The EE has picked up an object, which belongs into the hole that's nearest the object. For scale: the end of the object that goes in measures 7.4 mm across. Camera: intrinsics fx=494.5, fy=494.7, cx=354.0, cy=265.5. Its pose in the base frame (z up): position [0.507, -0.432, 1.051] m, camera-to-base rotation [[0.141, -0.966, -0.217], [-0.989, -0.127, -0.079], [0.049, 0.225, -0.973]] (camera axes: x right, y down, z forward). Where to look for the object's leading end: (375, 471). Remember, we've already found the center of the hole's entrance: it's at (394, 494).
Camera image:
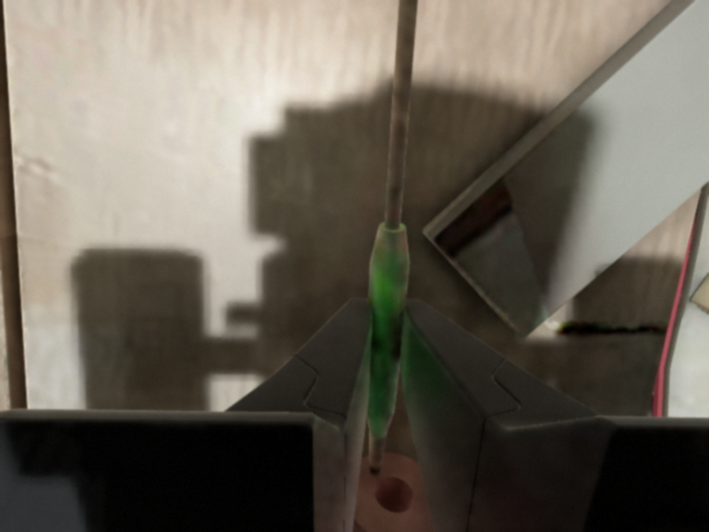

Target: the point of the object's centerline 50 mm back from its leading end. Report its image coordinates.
(386, 313)
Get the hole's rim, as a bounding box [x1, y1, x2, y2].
[374, 476, 413, 512]
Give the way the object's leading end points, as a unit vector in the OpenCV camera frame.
[-0.03, 0.87, 0.49]
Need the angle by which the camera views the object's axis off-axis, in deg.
38 deg
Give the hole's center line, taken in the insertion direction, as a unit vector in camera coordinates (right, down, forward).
[-0.15, 0.87, 0.48]
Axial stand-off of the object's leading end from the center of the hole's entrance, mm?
1.2 mm
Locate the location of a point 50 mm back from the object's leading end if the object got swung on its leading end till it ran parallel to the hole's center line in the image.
(414, 315)
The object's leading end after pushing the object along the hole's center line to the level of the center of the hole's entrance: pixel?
(374, 474)
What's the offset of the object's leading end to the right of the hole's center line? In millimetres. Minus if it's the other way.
-6.2
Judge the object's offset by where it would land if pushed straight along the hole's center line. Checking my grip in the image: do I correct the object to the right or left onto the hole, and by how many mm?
Right, 6.2 mm
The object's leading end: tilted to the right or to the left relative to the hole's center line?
Right
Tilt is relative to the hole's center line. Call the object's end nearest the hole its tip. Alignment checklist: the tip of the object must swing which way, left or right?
left
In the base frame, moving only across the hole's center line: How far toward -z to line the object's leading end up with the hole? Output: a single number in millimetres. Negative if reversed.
-5.1
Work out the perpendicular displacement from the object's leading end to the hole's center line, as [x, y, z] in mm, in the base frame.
[-1.5, -4.9, 5.1]
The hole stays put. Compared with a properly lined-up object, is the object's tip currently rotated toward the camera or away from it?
The tip is rotated 2° away from the camera.
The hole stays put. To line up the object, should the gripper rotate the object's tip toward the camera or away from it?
Rotate the tip 2° toward the camera.
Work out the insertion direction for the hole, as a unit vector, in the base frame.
[-0.96, 0.00, -0.28]
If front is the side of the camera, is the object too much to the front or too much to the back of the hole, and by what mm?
Too much to the back, 3.7 mm.
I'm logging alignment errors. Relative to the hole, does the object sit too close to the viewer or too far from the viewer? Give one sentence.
It sits too far from the viewer.
